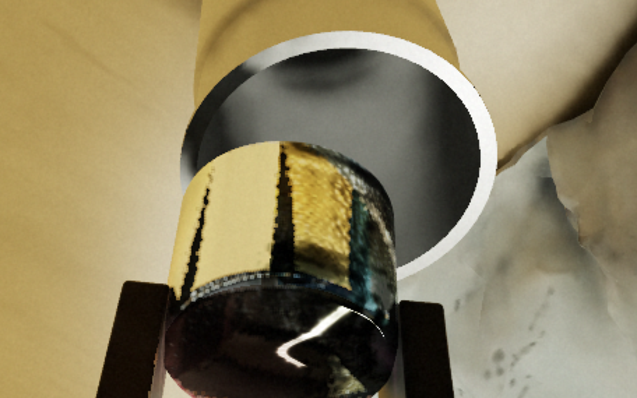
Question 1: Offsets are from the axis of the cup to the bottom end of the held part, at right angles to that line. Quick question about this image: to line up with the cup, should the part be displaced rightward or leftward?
It should be displaced rightward.
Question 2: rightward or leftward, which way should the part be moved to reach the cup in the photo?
rightward
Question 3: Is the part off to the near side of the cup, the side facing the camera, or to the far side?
far
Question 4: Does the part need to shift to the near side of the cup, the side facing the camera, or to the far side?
near
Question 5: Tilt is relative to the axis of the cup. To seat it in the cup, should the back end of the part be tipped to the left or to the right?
right
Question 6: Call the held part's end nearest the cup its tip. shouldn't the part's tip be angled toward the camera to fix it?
no
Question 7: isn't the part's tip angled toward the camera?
yes
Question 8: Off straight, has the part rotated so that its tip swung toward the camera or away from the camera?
Toward the camera
